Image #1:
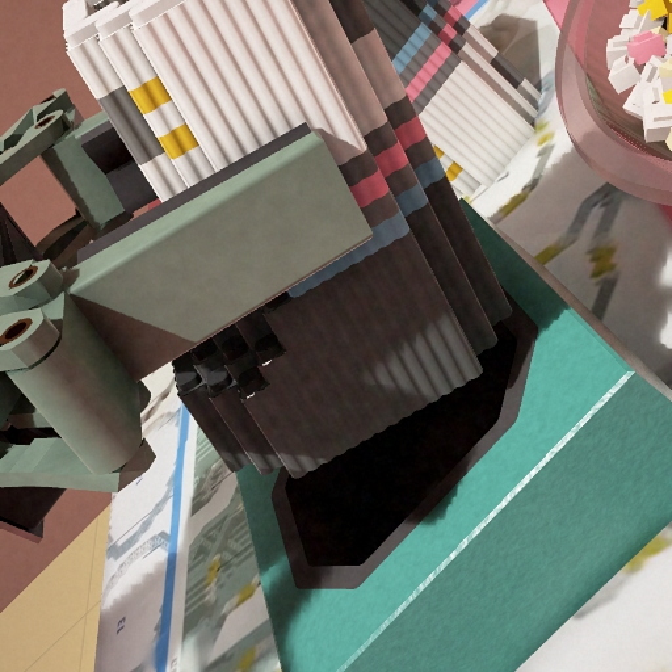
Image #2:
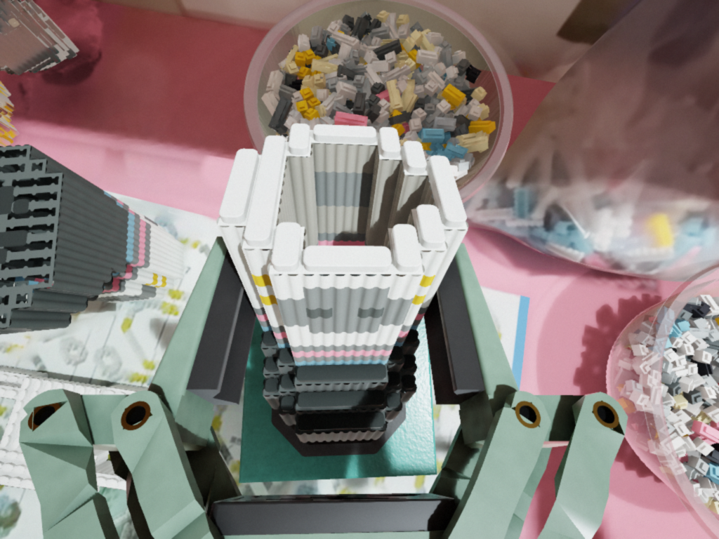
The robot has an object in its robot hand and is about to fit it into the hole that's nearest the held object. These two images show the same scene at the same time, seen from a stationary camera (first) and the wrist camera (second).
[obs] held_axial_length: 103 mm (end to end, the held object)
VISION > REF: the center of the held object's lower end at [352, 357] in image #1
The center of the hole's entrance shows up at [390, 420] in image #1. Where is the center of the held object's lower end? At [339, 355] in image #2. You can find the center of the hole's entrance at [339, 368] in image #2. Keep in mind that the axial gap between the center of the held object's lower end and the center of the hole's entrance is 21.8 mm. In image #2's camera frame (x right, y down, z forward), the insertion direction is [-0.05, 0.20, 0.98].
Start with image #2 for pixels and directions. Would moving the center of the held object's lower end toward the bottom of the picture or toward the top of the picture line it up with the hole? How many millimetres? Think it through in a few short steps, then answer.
Leading end at [339, 355], hole at [339, 368]
Gap along the axis ≈ 21.8 mm
Pushed straight in, it lands at [340, 352]
Its miss has a component of 15.8 px toward the top of the picture
Scale that way ≈ 1.79 px/mm
Offset = 15.8 / 1.79 = 8.8 mm
Final answer: Down, 8.8 mm
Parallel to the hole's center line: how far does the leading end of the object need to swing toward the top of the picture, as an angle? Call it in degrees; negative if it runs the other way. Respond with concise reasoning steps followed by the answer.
Leading end at [339, 355]
50 mm back along its center line: [341, 312]
If it were straight, that would be at [337, 365]
The difference has a component of 52.6 px toward the top of the picture
At about 2.8 px/mm, that's 52.6 / 2.8 = 18.8 mm
Its rear end leans asin(18.8 / 50) = 22° that way, so its leading end points toward the bottom of the picture
Final answer: 22
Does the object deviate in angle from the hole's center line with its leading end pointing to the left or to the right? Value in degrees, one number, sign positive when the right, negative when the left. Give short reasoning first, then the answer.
Leading end at [339, 355]
50 mm back along its center line: [341, 312]
If it were straight, that would be at [337, 365]
The difference has a component of 3.5 px to the right
At about 2.73 px/mm, that's 3.5 / 2.73 = 1.3 mm
Its rear end leans asin(1.3 / 50) = 1° that way, so its leading end points to the left
Final answer: -1
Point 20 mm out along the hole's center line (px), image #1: [335, 384]
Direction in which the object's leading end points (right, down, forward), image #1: [0.43, 0.72, 0.54]
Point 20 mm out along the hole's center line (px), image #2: [338, 372]
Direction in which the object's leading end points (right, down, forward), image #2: [-0.07, 0.56, 0.83]
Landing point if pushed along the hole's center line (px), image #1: [413, 398]
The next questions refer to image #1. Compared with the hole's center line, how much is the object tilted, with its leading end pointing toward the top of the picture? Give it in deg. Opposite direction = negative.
-21
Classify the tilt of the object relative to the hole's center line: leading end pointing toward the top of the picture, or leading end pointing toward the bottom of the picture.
Down
